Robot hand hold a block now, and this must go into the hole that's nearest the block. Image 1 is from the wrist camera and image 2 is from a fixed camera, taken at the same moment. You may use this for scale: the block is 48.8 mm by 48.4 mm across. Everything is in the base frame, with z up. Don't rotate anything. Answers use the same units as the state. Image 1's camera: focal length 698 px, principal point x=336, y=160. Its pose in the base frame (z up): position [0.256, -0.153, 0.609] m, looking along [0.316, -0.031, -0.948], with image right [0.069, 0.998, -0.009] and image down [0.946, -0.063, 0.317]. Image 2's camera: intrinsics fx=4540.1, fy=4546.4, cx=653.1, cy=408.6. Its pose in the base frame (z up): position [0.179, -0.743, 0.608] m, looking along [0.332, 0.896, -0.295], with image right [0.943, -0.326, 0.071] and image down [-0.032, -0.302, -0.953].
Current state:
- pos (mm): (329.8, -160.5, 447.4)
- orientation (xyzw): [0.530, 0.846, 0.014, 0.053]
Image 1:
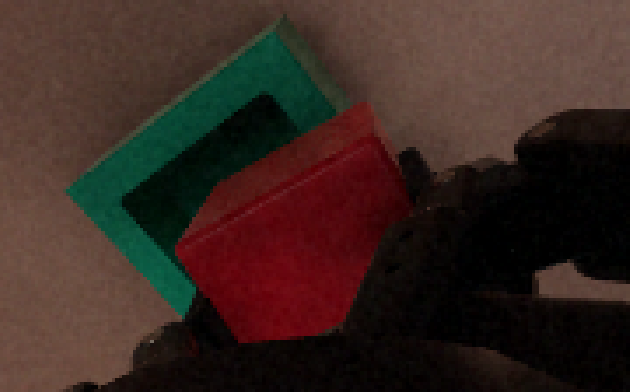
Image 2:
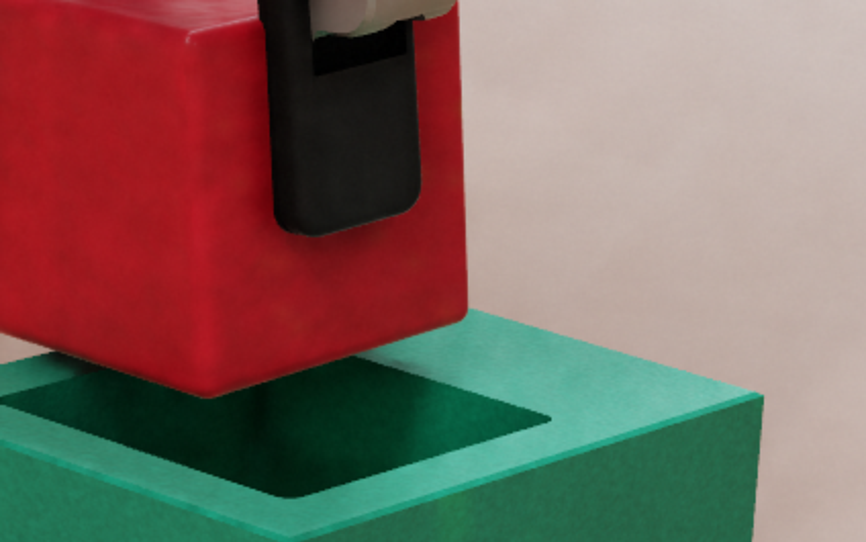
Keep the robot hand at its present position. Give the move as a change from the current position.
(0.0, 0.0, 0.0)
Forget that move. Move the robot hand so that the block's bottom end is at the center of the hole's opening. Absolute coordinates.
(330.9, -184.1, 443.0)
